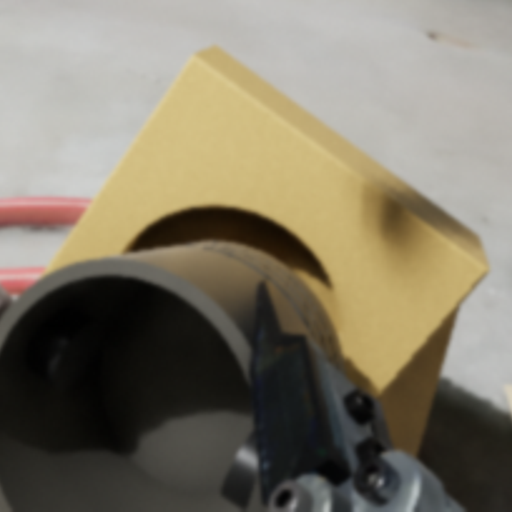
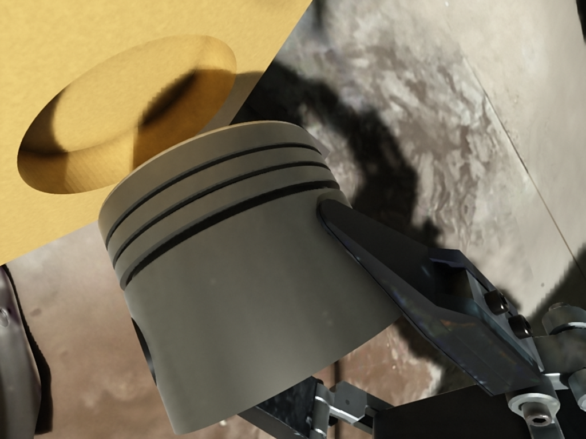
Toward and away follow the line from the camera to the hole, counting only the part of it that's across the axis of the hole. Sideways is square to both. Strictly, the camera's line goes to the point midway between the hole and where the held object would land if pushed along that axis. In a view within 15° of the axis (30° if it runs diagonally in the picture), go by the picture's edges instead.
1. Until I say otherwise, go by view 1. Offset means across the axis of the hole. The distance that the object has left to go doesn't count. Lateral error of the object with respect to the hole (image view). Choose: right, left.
Right
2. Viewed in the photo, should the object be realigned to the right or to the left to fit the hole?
Left
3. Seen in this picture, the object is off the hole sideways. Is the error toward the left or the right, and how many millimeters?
Toward the right, 5.0 mm
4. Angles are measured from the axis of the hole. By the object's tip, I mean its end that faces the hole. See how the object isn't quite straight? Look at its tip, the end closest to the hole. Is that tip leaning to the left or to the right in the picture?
Right
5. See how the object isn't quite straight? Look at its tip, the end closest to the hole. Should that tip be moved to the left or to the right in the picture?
Left
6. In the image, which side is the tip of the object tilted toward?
Right
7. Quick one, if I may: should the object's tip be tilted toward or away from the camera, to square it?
Toward
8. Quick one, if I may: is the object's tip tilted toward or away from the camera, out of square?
Away
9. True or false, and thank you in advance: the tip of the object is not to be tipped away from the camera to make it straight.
True
